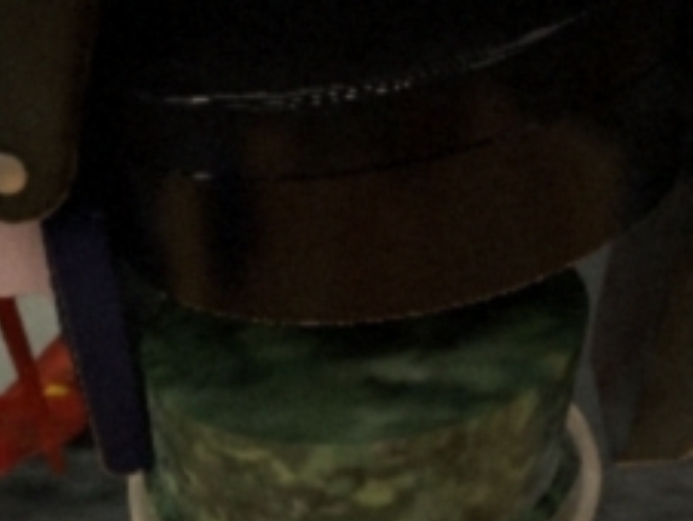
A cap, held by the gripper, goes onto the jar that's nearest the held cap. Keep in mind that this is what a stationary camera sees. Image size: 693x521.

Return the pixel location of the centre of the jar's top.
[345, 316]
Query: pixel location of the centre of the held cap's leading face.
[371, 174]
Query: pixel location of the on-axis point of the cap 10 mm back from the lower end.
[372, 71]
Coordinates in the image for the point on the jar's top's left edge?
[141, 334]
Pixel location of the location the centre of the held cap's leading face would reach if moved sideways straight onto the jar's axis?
[347, 218]
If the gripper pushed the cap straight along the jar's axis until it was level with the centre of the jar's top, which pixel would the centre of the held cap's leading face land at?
[367, 271]
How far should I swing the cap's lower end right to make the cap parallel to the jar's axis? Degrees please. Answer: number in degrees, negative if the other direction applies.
-1
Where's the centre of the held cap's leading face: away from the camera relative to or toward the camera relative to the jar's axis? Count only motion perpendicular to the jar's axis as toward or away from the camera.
Away
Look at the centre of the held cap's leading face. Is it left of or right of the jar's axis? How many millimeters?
2.0 mm right
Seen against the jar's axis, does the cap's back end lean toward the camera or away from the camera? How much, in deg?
2° toward
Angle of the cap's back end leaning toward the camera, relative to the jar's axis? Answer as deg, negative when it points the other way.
2
